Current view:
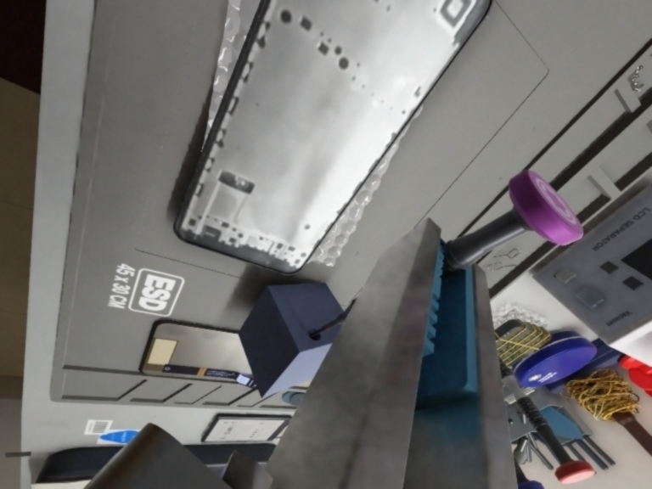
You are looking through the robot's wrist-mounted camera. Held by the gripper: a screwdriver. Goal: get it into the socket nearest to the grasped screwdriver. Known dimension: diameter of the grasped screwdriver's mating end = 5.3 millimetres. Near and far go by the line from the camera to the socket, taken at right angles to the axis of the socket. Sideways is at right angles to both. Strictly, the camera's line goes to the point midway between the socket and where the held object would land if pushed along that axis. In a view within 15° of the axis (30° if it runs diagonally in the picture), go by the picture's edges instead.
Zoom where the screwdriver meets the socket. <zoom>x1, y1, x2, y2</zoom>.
<zoom>250, 270, 350, 370</zoom>
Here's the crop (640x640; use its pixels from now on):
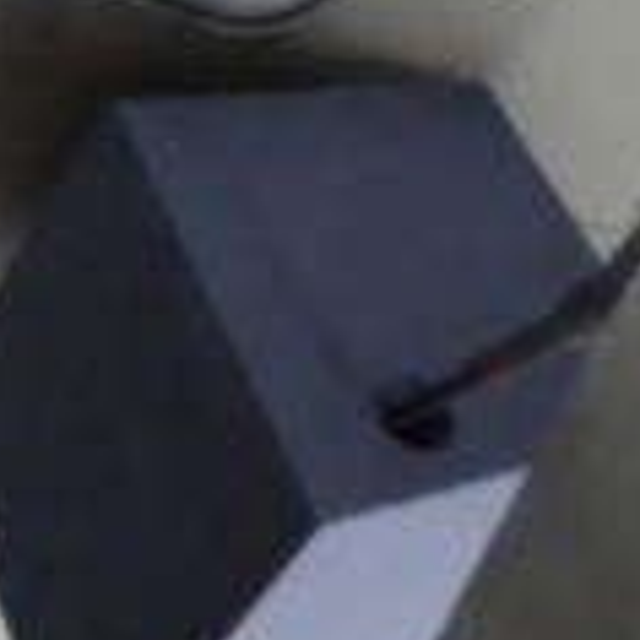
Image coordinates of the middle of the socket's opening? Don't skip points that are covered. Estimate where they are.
(412, 409)
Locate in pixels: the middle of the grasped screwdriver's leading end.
(384, 424)
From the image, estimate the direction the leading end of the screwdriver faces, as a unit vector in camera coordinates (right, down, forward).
[-0.51, 0.50, 0.70]
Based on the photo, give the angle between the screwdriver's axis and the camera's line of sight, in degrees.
31 degrees
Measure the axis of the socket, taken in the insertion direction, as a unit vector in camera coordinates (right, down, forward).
[-0.51, 0.74, 0.45]
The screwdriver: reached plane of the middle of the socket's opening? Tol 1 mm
yes
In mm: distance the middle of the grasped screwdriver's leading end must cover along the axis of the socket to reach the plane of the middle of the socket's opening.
0.3 mm
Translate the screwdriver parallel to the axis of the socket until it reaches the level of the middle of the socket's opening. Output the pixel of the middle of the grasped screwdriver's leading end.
(383, 425)
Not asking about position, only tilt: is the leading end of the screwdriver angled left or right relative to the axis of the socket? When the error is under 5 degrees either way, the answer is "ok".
left
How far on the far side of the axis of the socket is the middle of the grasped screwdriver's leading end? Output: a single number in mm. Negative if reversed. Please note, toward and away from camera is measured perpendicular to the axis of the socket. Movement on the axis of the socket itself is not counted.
-4.0
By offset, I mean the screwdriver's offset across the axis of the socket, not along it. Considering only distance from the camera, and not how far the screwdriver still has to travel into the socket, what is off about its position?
It is too close to the camera
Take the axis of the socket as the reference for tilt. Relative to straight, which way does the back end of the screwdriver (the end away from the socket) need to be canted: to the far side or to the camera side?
Far side
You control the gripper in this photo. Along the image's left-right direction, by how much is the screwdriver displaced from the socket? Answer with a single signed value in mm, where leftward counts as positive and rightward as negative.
+1.1 mm
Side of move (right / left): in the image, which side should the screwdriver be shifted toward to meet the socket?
Right
